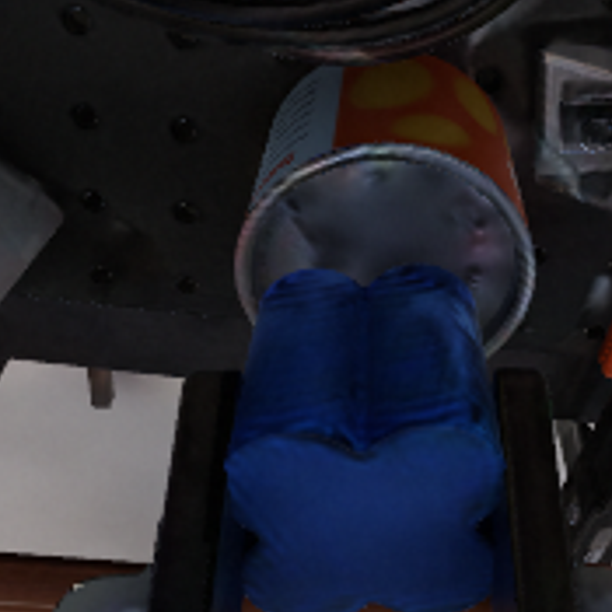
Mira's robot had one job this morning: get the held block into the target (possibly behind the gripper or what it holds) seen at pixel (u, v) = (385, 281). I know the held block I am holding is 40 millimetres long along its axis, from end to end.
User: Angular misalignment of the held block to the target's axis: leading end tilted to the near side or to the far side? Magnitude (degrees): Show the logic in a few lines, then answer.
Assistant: Leading end at (370, 355)
30 mm back along its center line: (368, 479)
If it were straight, that would be at (365, 494)
The difference has a component of 13.9 px to the near side
At about 4.46 px/mm, that's 13.9 / 4.46 = 3.1 mm
Its tail end leans asin(3.1 / 30) = 6° that way, so its leading end points to the far side
Answer: far side, 6 degrees

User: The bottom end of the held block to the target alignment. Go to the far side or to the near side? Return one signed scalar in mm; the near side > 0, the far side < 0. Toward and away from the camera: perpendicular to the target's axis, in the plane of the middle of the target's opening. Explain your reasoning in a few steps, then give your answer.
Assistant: Leading end at (370, 355), target at (385, 281)
Gap along the axis ≈ 33.7 mm
Pushed straight in, it lands at (373, 247)
Its miss has a component of 33.5 px to the near side
Scale that way ≈ 3.83 px/mm
Offset = 33.5 / 3.83 = 8.7 mm
Answer: -8.7

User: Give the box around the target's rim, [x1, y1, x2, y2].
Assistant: [251, 163, 518, 377]
